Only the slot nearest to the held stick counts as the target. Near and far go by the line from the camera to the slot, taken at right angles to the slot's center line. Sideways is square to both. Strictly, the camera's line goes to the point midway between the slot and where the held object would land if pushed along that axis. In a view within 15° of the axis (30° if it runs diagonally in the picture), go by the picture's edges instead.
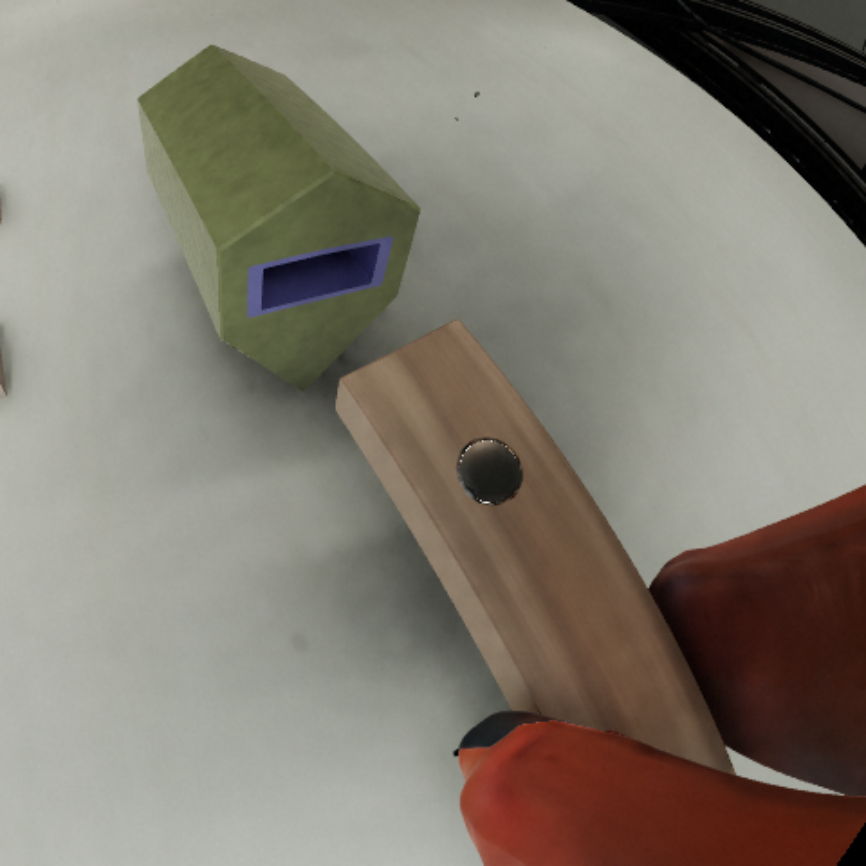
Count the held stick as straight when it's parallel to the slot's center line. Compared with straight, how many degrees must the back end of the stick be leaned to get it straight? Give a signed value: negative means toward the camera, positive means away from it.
-5.2°
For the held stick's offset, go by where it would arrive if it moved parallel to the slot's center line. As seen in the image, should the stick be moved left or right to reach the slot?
Left
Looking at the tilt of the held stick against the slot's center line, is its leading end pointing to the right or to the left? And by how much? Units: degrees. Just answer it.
left, 5.1°
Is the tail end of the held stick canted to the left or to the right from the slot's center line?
right
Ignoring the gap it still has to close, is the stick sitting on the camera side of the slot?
Yes
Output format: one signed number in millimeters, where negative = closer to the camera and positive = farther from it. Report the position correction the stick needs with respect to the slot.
4
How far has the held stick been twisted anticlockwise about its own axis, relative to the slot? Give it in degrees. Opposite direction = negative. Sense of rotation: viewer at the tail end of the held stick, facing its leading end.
6.3
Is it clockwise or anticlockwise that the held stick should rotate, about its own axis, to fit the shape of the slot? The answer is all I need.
clockwise
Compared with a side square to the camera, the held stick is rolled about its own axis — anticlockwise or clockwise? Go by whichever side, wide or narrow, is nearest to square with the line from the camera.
clockwise
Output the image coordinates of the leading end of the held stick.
x=396, y=362
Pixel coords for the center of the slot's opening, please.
x=321, y=276
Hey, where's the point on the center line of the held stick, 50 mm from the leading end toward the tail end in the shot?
x=621, y=726
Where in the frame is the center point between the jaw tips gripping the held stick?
x=605, y=710
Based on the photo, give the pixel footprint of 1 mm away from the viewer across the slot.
4.3
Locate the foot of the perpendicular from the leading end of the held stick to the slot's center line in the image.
x=387, y=383
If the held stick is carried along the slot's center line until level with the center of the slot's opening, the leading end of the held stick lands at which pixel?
x=326, y=253
